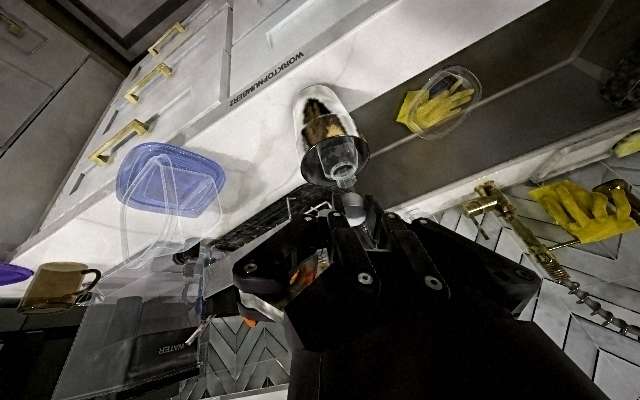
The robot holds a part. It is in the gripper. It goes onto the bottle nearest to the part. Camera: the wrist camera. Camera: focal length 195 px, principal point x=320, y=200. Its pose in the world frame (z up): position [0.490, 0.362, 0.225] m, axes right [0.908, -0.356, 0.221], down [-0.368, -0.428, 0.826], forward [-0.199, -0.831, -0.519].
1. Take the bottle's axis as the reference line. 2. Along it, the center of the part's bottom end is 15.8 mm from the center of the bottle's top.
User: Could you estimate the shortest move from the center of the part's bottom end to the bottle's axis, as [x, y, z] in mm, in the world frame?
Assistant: [4.7, 8.0, 0.0]
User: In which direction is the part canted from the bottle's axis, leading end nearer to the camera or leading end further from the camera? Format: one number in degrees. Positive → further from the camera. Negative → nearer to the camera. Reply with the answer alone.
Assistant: 24
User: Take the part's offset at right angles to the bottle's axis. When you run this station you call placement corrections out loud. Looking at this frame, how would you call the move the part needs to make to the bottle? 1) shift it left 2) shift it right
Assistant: 2
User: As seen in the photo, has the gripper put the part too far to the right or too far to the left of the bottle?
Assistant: It has put it too far to the left.
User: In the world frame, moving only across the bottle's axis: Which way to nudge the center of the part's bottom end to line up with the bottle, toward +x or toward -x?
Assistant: +x
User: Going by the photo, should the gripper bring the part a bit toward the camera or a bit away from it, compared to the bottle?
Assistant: A bit toward the camera, 8.3 mm.
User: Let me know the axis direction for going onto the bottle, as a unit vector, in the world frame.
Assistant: [0.00, 0.00, -1.00]
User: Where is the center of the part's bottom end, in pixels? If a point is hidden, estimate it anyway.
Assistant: x=349, y=202
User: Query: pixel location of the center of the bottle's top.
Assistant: x=347, y=182
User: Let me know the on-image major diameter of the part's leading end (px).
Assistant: 26 px
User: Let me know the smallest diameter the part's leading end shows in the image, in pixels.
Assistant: 20 px
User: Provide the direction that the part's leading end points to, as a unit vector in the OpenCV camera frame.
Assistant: [0.00, -0.60, 0.80]
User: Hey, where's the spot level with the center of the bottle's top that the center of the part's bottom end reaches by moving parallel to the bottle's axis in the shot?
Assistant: x=344, y=188
